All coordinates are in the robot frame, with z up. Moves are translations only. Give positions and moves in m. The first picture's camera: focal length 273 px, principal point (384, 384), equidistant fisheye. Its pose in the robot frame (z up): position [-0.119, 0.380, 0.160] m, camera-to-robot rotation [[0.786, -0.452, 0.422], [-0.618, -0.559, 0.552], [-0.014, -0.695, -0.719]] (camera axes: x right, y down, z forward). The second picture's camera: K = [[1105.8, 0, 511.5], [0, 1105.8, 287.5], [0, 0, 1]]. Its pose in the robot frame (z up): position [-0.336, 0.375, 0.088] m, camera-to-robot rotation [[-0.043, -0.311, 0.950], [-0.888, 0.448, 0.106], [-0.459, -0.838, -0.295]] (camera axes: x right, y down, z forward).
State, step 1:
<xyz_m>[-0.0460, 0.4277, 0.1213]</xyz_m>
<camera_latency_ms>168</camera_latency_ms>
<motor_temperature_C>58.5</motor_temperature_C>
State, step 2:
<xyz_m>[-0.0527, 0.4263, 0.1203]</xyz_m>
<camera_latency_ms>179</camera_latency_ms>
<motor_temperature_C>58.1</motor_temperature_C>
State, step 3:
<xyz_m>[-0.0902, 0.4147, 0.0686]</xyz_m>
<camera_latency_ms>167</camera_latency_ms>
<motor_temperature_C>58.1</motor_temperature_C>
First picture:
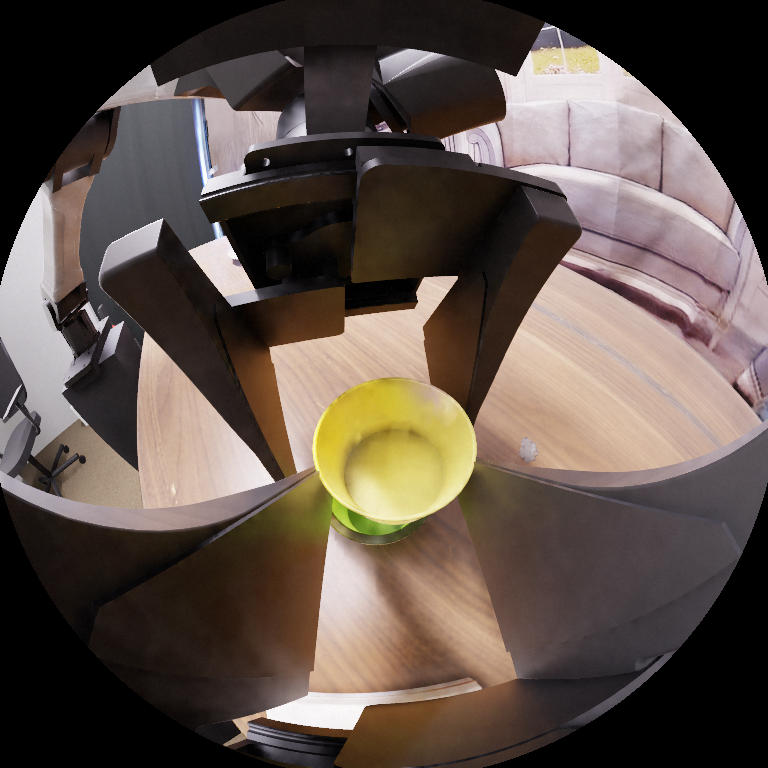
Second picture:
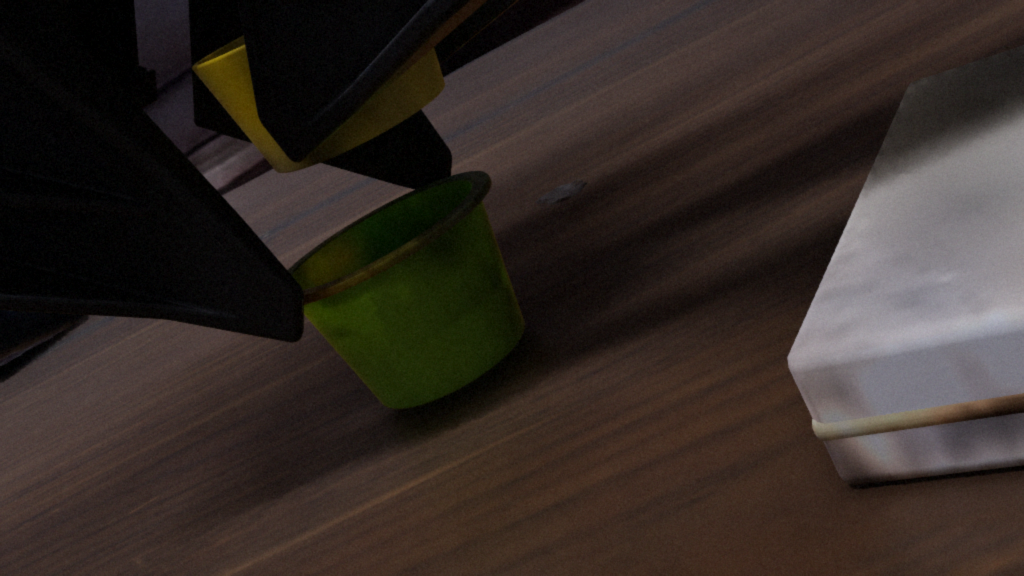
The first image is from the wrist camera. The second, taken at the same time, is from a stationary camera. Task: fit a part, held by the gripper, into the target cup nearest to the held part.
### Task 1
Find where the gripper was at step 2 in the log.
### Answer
[-0.0527, 0.4263, 0.1203]
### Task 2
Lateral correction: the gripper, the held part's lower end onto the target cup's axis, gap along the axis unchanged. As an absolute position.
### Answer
[-0.0946, 0.4224, 0.0686]
